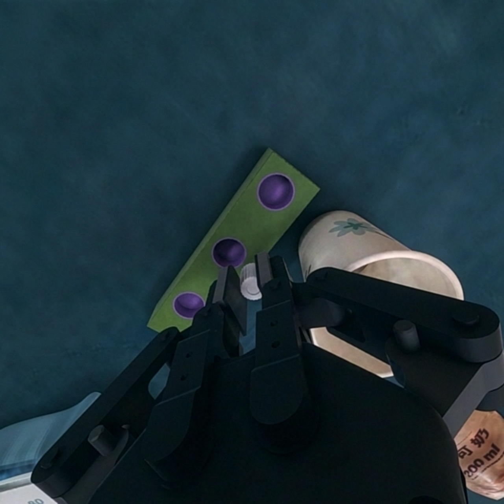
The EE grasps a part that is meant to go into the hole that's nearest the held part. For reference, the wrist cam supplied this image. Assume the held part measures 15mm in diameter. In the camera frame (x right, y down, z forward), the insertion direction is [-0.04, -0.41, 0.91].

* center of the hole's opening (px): [229, 253]
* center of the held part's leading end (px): [253, 274]
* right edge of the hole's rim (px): [245, 253]
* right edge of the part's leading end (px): [266, 274]
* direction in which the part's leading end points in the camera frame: [-0.01, -0.35, 0.94]
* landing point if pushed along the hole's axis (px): [252, 261]
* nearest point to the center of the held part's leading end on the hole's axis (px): [228, 266]
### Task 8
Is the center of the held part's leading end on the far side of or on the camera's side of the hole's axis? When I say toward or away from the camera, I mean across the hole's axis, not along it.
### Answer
far side
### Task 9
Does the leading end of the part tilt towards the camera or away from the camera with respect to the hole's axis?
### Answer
away
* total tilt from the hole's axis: 4 degrees
